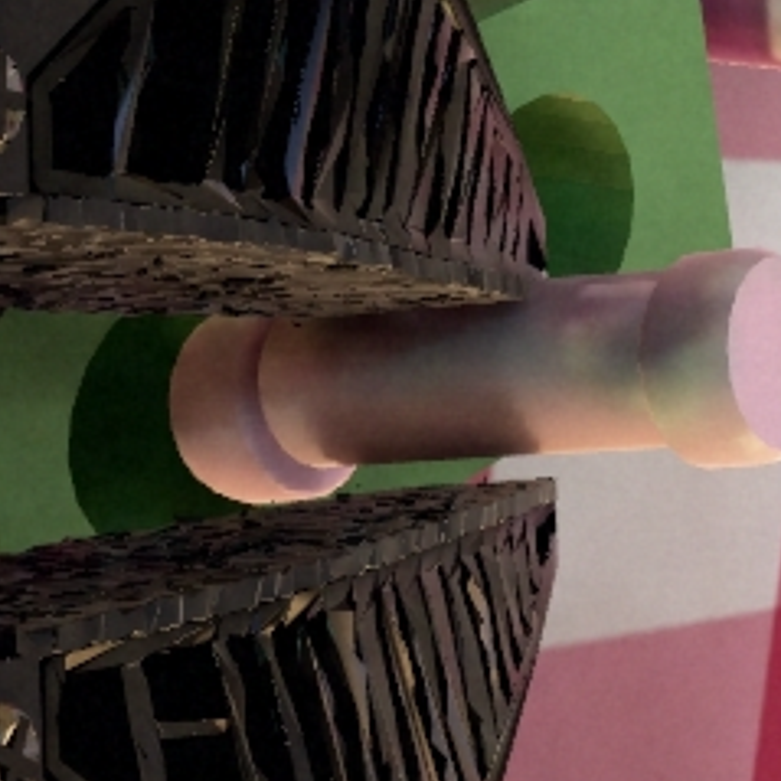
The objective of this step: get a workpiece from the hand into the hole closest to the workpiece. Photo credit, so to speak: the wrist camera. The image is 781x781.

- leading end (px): [235, 402]
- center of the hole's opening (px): [187, 418]
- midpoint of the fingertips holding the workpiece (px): [480, 398]
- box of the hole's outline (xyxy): [67, 274, 298, 562]
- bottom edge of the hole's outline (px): [144, 563]
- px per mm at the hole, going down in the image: 16.5
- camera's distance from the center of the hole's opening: 21.8 cm
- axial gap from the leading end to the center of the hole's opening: 3.6 mm
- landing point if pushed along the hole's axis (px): [192, 393]
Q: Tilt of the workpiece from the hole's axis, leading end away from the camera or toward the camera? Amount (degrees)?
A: toward, 0.8 degrees
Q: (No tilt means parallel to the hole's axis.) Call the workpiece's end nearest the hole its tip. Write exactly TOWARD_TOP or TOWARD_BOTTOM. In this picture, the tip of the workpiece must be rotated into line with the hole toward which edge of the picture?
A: TOWARD_TOP
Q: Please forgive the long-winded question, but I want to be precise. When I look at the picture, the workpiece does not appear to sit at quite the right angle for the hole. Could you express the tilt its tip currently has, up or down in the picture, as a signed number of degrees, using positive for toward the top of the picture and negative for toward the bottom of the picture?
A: -12.8°
